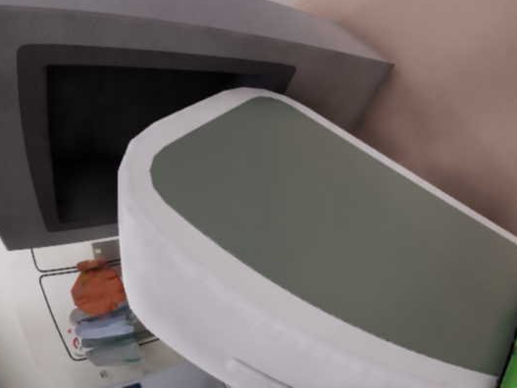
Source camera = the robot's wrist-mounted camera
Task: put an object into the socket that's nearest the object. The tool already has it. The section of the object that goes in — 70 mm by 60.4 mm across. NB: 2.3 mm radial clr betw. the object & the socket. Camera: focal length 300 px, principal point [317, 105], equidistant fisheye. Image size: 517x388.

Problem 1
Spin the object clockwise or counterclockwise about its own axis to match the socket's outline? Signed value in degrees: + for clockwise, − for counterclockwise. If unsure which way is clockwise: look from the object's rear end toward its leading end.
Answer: 0
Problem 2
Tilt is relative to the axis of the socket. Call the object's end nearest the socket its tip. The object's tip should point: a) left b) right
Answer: b
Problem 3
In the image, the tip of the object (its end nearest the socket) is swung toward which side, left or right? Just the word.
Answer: left
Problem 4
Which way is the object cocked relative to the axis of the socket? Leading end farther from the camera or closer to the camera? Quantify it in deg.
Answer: 11° closer
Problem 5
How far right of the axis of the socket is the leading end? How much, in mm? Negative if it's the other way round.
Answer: 2
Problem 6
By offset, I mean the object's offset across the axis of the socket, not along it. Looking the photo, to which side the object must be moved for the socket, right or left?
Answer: Left
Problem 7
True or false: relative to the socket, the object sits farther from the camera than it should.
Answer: True
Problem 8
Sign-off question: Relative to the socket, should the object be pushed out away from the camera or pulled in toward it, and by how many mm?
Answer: In toward the camera, 2 mm
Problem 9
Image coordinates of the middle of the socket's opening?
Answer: [157, 154]
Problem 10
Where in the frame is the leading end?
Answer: [172, 179]
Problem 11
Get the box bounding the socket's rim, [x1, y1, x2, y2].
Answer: [39, 63, 280, 224]
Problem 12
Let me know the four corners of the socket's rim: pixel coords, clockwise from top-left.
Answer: [39, 63], [280, 76], [224, 196], [59, 224]
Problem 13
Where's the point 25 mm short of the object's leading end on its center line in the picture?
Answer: [235, 227]
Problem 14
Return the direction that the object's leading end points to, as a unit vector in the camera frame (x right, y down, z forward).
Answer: [-0.84, -0.53, 0.12]
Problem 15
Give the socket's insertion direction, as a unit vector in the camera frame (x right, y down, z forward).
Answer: [-0.60, -0.61, 0.52]
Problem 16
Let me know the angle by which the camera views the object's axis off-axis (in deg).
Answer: 68
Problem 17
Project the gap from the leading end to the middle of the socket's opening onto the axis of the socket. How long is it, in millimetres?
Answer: 10 mm
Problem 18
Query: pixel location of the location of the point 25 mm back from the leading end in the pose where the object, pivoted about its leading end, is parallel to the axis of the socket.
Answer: [206, 246]
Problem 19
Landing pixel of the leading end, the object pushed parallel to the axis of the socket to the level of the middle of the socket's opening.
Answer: [163, 156]
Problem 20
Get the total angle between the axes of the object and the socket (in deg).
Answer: 27
